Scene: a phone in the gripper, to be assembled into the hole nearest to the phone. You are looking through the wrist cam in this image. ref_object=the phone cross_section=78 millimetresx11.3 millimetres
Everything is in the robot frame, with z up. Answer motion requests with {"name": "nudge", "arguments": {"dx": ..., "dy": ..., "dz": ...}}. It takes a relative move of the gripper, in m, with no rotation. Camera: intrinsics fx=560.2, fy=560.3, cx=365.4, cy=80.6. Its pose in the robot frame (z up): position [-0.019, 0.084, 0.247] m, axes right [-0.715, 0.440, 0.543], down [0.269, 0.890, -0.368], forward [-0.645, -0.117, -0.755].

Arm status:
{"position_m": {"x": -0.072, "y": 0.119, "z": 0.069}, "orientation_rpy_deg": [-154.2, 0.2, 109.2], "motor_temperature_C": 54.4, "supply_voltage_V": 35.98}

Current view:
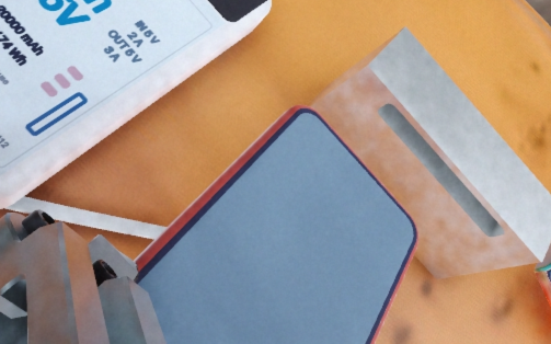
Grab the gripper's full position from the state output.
{"x": -0.072, "y": 0.119, "z": 0.069}

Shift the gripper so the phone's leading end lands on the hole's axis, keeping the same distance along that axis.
{"name": "nudge", "arguments": {"dx": -0.009, "dy": 0.026, "dz": 0.011}}
